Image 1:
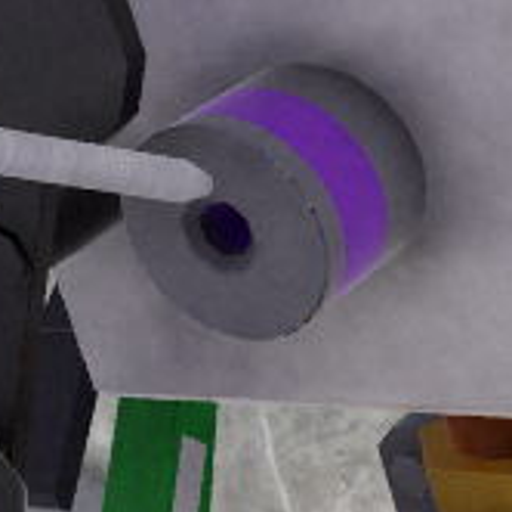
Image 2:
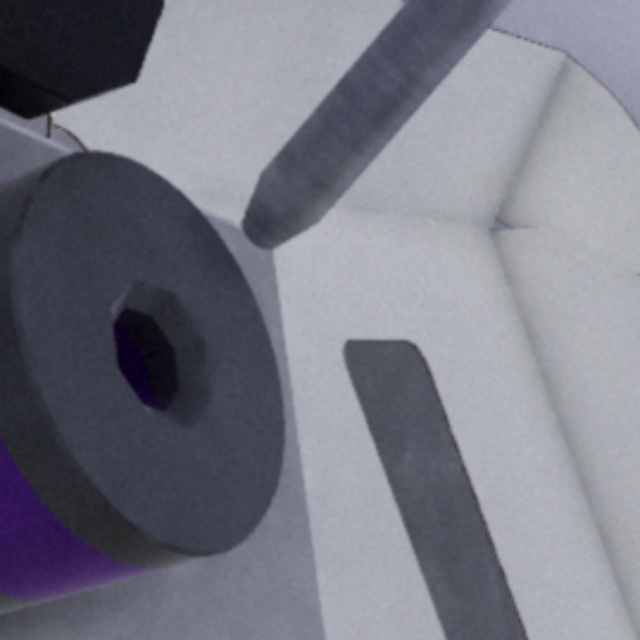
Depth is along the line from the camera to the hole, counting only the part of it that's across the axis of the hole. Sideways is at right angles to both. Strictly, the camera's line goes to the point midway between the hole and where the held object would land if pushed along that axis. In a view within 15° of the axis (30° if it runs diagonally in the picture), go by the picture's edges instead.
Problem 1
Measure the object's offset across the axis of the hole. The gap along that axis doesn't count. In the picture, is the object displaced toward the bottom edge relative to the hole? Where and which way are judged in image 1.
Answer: No
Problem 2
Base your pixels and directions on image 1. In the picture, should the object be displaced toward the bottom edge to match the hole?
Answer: Yes
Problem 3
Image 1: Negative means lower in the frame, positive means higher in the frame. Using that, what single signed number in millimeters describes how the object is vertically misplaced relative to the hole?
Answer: +5 mm
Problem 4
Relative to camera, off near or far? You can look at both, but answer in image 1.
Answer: Near
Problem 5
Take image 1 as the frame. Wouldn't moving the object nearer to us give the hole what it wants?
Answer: No
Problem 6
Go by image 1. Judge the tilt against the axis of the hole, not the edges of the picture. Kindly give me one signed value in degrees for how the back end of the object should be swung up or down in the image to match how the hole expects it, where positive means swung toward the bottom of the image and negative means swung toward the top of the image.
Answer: +28°
